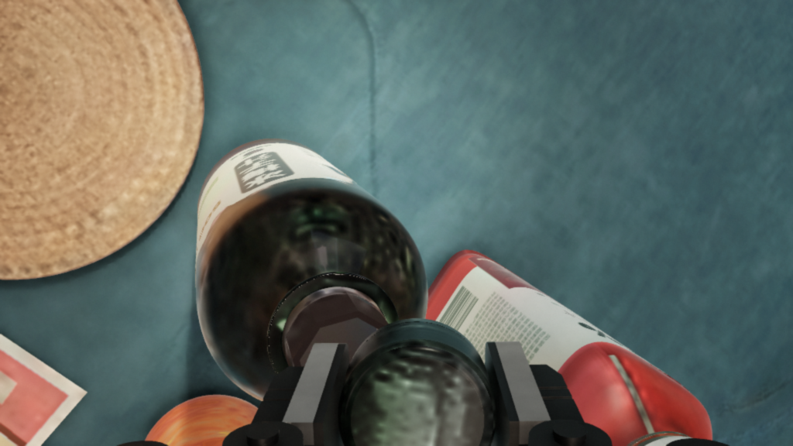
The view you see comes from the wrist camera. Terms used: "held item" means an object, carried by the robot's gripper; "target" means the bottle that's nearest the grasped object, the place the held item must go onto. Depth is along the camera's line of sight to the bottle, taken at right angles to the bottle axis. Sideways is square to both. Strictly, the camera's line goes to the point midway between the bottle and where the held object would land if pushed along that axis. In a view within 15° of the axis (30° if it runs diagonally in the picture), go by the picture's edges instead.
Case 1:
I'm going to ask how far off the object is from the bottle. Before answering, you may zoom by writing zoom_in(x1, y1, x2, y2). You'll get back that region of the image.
zoom_in(230, 116, 560, 446)
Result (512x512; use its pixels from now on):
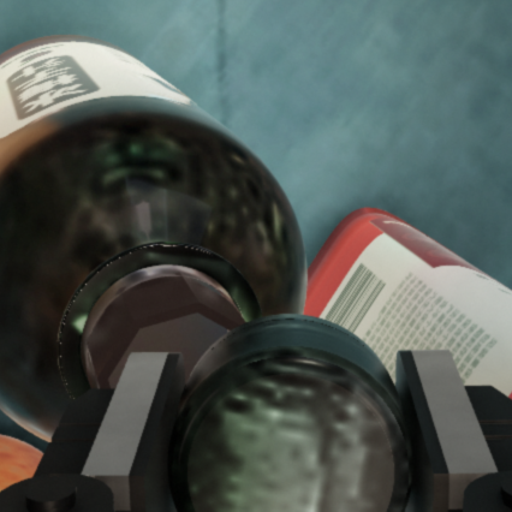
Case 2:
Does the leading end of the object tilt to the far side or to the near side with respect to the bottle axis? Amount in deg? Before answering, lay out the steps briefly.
Leading end at (289, 421)
10 mm back along its center line: (290, 447)
If it were straight, that would be at (311, 453)
The difference has a component of 14.7 px to the near side
At about 7.22 px/mm, that's 14.7 / 7.22 = 2.0 mm
Its back end leans asin(2.0 / 10) = 12° that way, so its leading end points to the far side
Answer: Far side, 12°
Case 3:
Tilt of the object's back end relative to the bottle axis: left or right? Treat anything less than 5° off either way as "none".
Left
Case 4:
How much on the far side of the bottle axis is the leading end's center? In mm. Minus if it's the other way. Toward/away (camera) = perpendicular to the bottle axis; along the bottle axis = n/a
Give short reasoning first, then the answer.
Leading end at (289, 421), bottle at (184, 385)
Gap along the axis ≈ 11.2 mm
Pushed straight on, it lands at (268, 389)
Its miss has a component of 46.9 px to the far side
Scale that way ≈ 6.53 px/mm
Offset = 46.9 / 6.53 = 7.2 mm
Answer: 7.2
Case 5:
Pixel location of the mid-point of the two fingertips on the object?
(290, 439)
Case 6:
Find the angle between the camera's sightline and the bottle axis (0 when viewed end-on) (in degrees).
24°
